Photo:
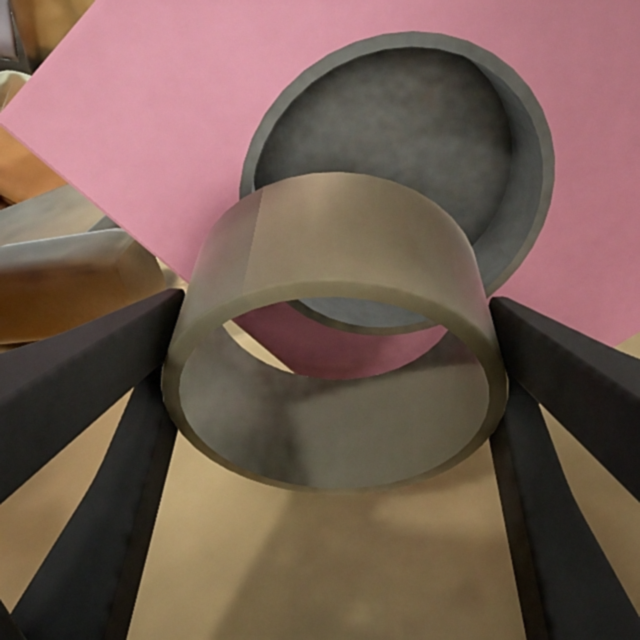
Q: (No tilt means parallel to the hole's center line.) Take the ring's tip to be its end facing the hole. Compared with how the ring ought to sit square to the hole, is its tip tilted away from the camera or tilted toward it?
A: Toward it

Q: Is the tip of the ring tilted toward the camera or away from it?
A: toward

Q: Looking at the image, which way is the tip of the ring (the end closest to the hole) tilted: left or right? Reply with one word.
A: right

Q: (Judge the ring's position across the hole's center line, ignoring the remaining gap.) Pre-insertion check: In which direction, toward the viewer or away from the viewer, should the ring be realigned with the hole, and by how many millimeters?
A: Toward the viewer, 10.2 mm

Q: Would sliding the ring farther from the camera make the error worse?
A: Yes

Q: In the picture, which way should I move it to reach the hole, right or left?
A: right
